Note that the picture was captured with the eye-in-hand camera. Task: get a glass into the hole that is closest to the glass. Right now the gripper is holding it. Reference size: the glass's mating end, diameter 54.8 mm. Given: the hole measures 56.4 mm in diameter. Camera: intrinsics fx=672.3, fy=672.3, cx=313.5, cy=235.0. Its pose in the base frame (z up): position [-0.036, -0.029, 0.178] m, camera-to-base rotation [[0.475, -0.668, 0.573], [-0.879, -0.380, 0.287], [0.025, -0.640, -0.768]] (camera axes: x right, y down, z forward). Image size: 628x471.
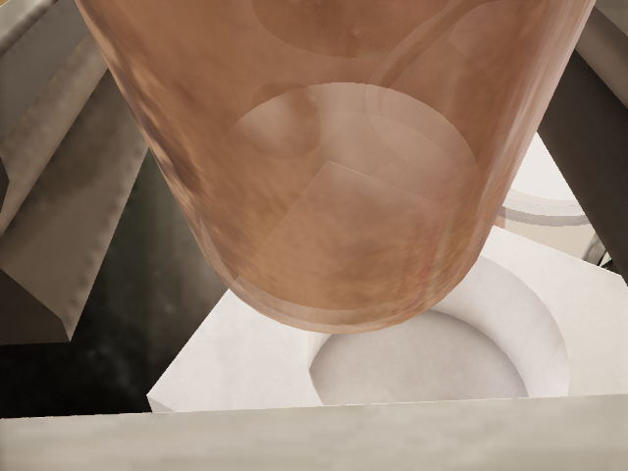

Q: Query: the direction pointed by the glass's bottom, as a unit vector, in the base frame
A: [0.15, 0.00, -0.99]

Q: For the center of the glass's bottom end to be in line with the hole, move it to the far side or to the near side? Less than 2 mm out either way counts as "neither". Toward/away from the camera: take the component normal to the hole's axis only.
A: neither

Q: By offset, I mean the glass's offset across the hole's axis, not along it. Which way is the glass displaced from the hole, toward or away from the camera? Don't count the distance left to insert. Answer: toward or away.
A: away

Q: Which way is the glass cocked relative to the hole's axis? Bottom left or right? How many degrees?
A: Right, 2°

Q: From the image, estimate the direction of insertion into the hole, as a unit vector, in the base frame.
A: [0.00, 0.00, -1.00]

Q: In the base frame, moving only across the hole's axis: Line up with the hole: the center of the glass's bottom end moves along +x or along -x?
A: +x

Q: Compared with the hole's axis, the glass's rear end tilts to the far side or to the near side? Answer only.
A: Near side

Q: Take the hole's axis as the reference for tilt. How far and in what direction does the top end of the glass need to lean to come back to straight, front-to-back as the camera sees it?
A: 8° away from the camera
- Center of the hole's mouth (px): (435, 344)
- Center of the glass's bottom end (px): (340, 207)
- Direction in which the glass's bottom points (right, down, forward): [0.05, 0.54, 0.84]
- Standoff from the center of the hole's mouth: 36.4 mm
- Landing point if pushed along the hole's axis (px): (331, 317)
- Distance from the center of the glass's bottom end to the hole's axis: 23.3 mm
